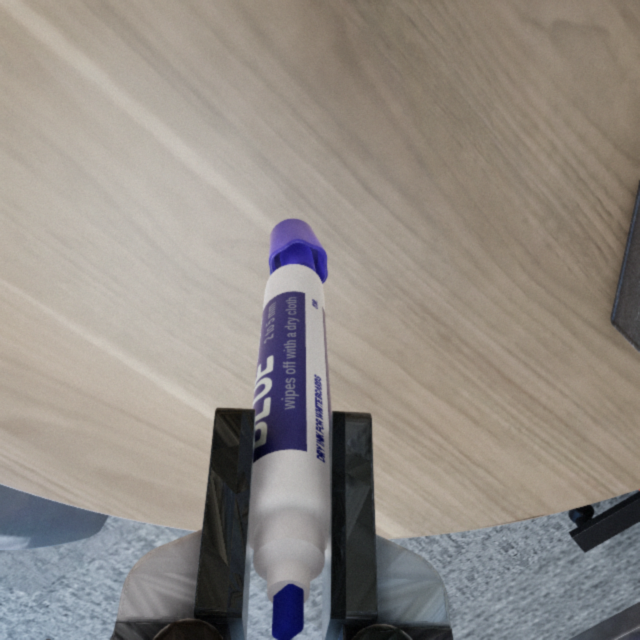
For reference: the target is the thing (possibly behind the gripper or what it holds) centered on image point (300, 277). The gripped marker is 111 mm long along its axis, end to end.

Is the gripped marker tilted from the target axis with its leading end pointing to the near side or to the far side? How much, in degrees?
Far side, 2 deg
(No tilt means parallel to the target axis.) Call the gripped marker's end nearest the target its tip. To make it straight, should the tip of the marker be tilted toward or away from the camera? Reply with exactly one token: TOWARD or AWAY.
TOWARD
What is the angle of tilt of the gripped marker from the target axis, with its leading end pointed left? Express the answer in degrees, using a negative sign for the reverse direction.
-6
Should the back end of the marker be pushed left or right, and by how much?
Right, 6°
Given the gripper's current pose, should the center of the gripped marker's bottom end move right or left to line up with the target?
Right
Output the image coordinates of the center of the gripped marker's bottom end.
(294, 289)
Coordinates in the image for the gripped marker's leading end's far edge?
(299, 314)
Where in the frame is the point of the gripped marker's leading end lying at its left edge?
(266, 294)
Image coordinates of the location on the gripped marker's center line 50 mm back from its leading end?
(292, 390)
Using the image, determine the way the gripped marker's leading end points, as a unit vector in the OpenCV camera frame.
[-0.02, -0.51, 0.86]
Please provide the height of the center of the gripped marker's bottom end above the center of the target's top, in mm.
7.4 mm
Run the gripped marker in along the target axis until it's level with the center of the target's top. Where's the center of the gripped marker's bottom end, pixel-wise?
(292, 278)
